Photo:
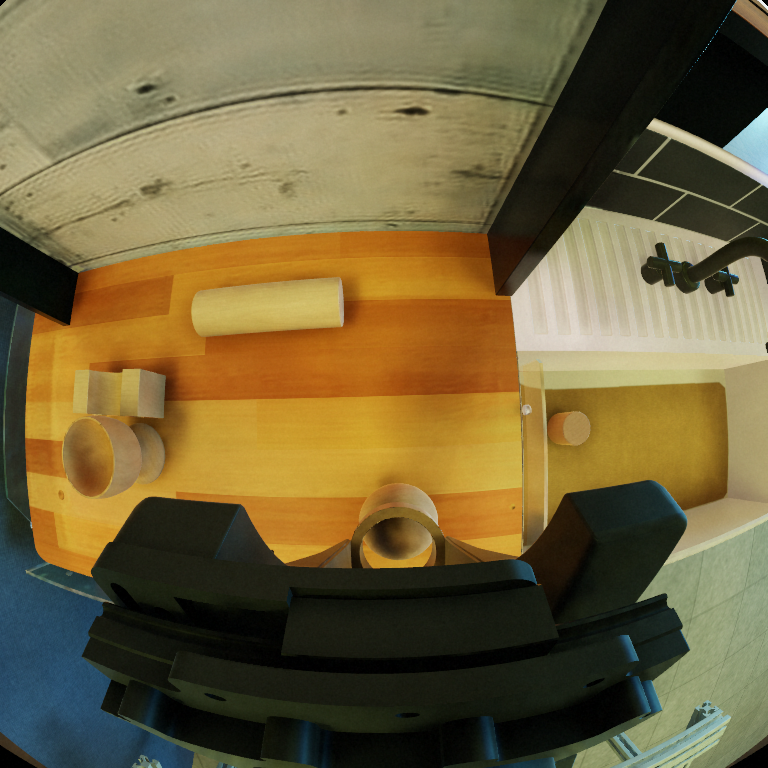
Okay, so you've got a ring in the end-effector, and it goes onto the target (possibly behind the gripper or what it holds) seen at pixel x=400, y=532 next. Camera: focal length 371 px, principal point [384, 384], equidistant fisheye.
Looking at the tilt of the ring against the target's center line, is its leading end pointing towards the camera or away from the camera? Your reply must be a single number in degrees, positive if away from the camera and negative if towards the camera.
+4
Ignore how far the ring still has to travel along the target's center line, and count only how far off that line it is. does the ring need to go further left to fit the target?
no
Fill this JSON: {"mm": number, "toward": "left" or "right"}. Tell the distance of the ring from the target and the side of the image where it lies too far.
{"mm": 2, "toward": "left"}
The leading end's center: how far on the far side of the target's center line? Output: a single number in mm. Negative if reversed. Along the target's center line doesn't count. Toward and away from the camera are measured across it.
+5
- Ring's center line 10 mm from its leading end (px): [397, 550]
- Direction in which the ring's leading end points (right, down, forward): [0.02, 0.19, 0.98]
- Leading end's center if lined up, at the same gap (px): [401, 534]
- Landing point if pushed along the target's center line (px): [397, 543]
